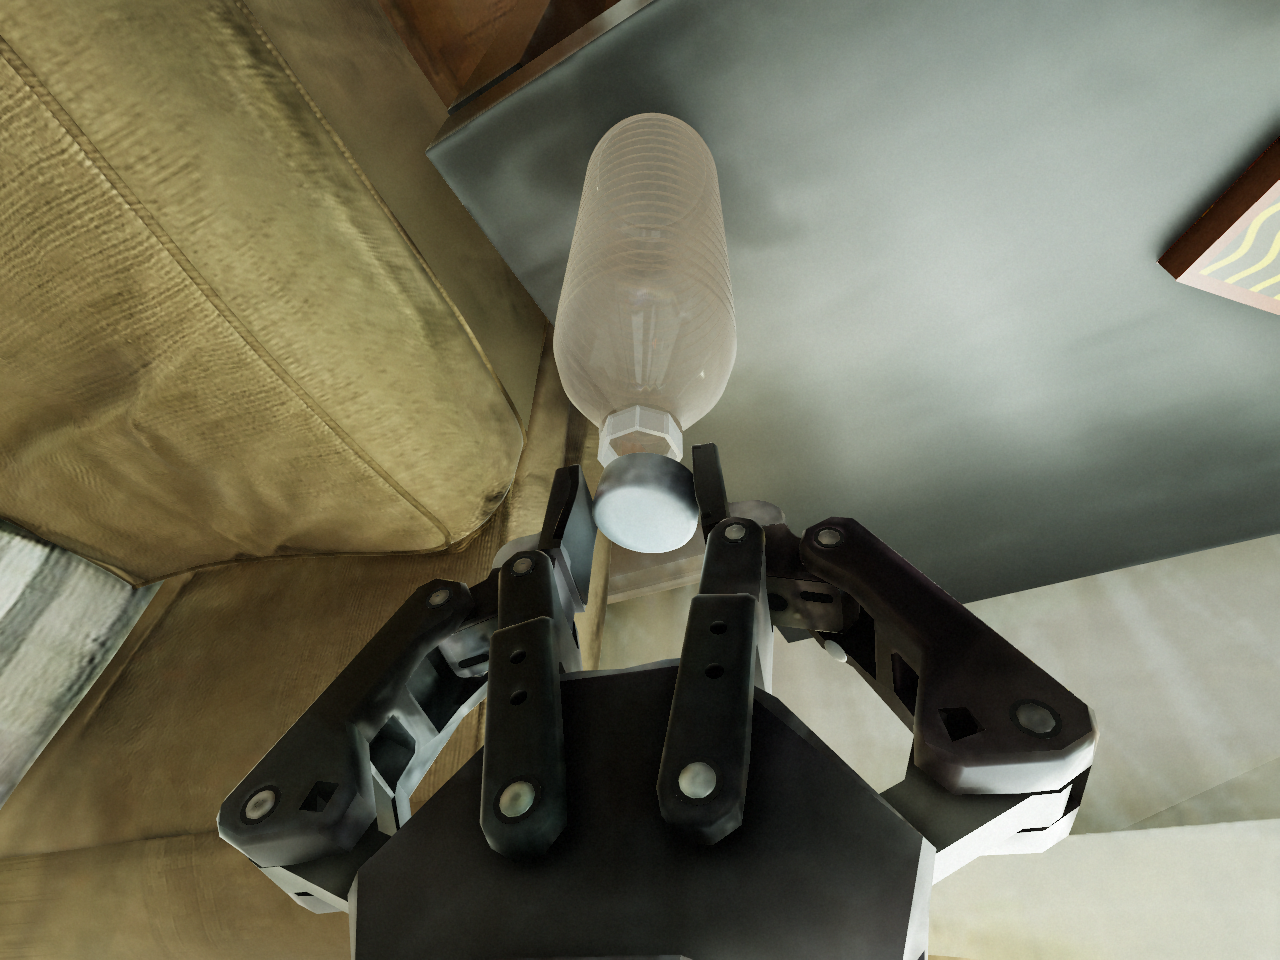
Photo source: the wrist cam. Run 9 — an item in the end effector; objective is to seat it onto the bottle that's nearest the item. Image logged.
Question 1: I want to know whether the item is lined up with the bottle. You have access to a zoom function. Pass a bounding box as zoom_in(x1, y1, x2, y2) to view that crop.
zoom_in(590, 370, 760, 540)
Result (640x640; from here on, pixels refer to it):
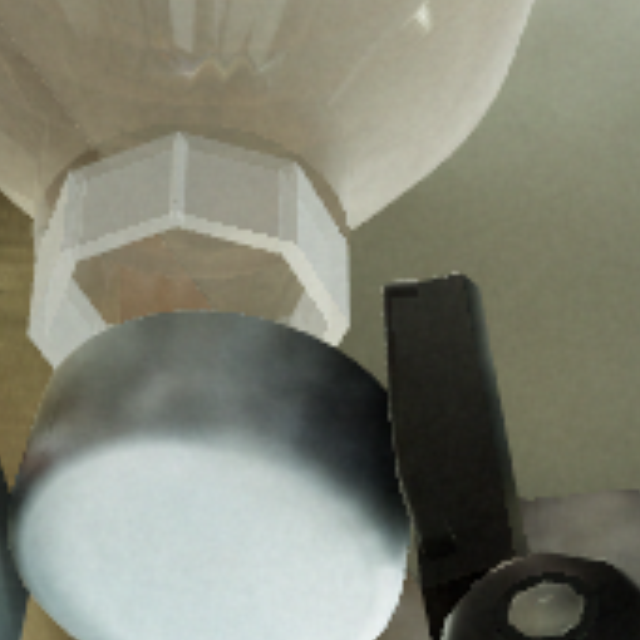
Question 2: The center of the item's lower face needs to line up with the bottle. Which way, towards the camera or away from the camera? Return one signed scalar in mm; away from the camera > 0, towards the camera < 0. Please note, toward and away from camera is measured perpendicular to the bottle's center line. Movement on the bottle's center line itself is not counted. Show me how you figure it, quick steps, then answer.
Leading end at [227, 448], bottle at [187, 330]
Gap along the axis ≈ 5.1 mm
Pushed straight on, it lands at [228, 400]
Its miss has a component of 68.6 px away from the camera
Scale that way ≈ 8.86 px/mm
Offset = 68.6 / 8.86 = 7.7 mm
Final answer: -7.7
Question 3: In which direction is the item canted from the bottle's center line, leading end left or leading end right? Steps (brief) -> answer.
Leading end at [227, 448]
10 mm back along its center line: [204, 543]
If it were straight, that would be at [226, 547]
The difference has a component of 22.1 px left
At about 13.33 px/mm, that's 22.1 / 13.33 = 1.7 mm
Its tail end leans asin(1.7 / 10) = 10° that way, so its leading end points right
Final answer: Right
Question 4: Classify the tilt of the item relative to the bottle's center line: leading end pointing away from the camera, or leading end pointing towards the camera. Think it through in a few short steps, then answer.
Leading end at [227, 448]
10 mm back along its center line: [204, 543]
If it were straight, that would be at [226, 547]
The difference has a component of 2.2 px towards the camera
At about 8.48 px/mm, that's 2.2 / 8.48 = 0.3 mm
Its tail end leans asin(0.3 / 10) = 2° that way, so its leading end points away from the camera
Final answer: Away
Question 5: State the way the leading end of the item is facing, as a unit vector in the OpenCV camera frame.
[0.19, -0.70, 0.69]
